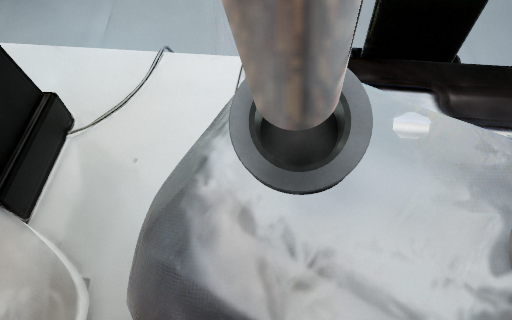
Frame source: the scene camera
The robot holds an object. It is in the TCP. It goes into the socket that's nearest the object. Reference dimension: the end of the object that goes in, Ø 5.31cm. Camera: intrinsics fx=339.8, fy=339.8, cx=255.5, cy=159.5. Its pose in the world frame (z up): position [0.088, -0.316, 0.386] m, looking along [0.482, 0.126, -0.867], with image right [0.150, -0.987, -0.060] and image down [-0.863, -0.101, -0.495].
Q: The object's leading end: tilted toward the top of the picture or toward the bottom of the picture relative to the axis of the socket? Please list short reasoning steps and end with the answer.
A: Leading end at (295, 89)
50 mm back along its center line: (294, 40)
If it were straight, that would be at (295, 56)
The difference has a component of 16.9 px toward the top of the picture
At about 2.1 px/mm, that's 16.9 / 2.1 = 8.0 mm
Its tail end leans asin(8.0 / 50) = 9° that way, so its leading end points toward the bottom of the picture
=> down
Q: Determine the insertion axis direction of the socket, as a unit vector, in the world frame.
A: [0.41, 0.00, -0.91]
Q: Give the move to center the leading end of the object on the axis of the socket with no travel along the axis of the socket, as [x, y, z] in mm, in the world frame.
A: [-15.6, -3.7, -7.1]
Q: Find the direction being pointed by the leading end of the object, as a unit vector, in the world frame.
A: [0.26, -0.03, -0.96]
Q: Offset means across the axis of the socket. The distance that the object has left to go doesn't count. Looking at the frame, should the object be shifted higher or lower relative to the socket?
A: Lower
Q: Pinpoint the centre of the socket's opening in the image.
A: (299, 120)
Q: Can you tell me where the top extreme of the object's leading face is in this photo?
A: (295, 50)
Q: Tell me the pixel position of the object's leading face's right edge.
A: (341, 87)
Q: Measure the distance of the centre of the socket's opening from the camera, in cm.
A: 21.3 cm
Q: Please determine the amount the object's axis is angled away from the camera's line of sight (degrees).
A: 26°
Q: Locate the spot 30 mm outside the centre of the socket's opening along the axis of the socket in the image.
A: (299, 108)
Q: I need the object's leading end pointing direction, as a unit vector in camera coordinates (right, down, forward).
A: [0.13, 0.25, 0.96]
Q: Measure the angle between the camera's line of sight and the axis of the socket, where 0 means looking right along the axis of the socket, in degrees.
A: 12°
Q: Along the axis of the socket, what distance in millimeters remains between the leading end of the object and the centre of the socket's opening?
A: Can't tell exactly when looking along the axis: roughly 0 to 17 mm. A side view would settle it.
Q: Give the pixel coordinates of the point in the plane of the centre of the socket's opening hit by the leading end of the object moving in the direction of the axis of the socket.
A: (295, 93)
